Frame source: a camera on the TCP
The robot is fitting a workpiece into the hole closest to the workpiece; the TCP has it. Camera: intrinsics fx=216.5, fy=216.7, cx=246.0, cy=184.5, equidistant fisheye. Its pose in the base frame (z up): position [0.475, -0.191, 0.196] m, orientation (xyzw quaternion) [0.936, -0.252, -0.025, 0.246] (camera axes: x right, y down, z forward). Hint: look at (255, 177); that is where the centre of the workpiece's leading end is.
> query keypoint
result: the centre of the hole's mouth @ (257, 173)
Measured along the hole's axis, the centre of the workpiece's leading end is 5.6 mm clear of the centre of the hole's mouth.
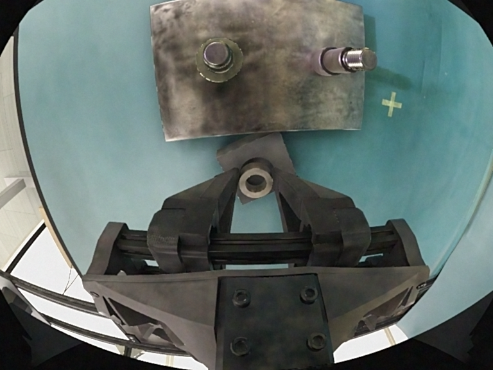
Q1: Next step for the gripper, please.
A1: Tilt the workpiece's back end 4.6° to the right, pivoting on its leading end. Shift the workpiece 2.1 mm to the right. Then guide it straight in.
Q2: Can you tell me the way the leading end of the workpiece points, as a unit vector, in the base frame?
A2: [0.08, 0.01, -1.00]
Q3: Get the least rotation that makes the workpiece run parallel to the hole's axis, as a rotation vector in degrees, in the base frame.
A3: [0, 5, 0]
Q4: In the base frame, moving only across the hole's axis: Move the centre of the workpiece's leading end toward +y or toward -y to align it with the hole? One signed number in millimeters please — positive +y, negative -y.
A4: -1.2
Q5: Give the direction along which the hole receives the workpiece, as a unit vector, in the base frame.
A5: [0.00, 0.00, -1.00]
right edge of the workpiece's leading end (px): (271, 173)
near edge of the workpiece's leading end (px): (251, 162)
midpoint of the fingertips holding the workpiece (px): (255, 176)
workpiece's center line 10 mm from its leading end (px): (255, 183)
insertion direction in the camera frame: [-0.08, -0.47, 0.88]
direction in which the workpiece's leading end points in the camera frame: [-0.01, -0.51, 0.86]
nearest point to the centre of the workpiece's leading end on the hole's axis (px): (258, 177)
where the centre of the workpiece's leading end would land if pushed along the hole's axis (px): (254, 173)
